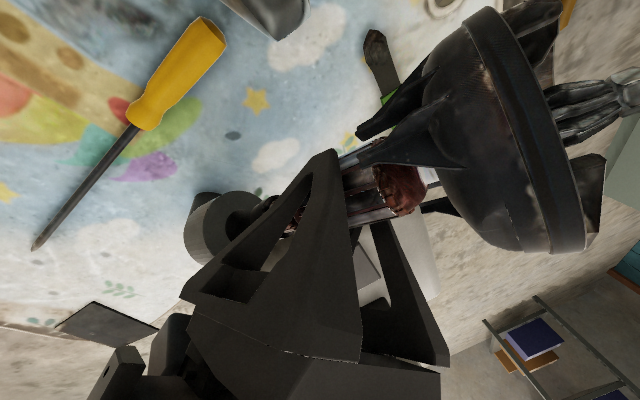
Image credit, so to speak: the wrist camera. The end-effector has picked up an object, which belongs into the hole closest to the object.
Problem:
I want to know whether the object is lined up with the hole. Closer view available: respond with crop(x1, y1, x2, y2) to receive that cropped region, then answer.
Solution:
crop(180, 100, 400, 320)
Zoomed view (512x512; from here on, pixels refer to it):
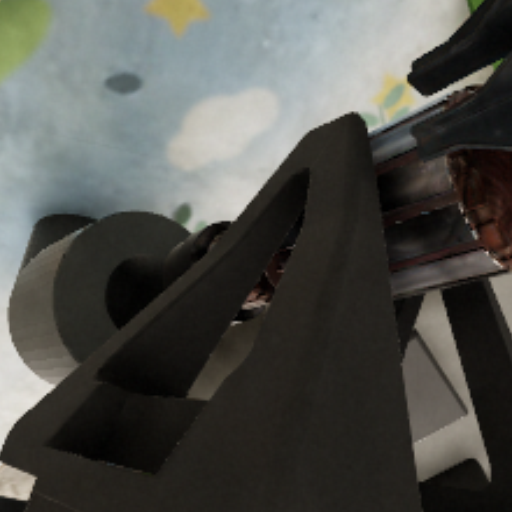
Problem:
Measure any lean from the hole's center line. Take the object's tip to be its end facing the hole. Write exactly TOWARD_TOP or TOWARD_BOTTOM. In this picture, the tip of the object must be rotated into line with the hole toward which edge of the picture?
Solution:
TOWARD_TOP
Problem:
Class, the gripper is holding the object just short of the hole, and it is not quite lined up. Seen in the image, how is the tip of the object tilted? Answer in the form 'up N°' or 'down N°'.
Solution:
down 3°
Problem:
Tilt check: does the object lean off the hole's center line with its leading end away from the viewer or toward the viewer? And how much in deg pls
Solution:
1 degree toward
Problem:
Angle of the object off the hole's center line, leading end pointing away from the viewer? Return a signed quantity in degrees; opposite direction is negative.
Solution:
-1
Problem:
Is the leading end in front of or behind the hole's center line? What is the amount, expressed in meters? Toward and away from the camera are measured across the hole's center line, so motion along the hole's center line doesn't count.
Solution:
0.000 m
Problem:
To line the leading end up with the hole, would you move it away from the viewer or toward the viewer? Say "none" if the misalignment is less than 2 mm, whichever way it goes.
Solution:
none
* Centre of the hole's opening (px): (148, 296)
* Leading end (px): (199, 282)
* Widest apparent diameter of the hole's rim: 87 px
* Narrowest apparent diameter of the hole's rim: 81 px
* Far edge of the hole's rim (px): (185, 287)
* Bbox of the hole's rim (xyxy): [105, 254, 186, 341]
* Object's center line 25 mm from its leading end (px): (253, 263)
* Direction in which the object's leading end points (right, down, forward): [-0.73, 0.27, 0.63]
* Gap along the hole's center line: 0.032 m
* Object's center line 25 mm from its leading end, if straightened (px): (252, 268)
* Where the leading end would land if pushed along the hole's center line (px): (147, 296)
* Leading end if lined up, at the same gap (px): (201, 282)
